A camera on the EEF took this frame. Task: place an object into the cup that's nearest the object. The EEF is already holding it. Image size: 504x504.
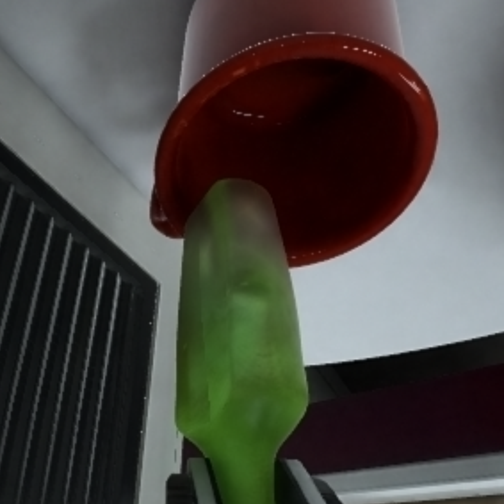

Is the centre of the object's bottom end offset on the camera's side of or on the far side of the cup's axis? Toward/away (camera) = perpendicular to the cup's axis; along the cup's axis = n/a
Far side
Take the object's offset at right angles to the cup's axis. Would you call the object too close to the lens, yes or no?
No
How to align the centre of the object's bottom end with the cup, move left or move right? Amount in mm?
20.2 mm right
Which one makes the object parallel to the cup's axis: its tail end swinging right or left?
Left
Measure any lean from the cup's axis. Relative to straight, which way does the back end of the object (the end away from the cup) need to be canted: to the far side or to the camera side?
Camera side
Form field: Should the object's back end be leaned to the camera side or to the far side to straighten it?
The back end should be leaned 4° to the camera side.
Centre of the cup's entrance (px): (285, 182)
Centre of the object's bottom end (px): (226, 211)
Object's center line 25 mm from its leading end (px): (230, 269)
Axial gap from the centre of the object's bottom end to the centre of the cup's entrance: 4.2 mm
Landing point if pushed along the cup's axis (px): (227, 202)
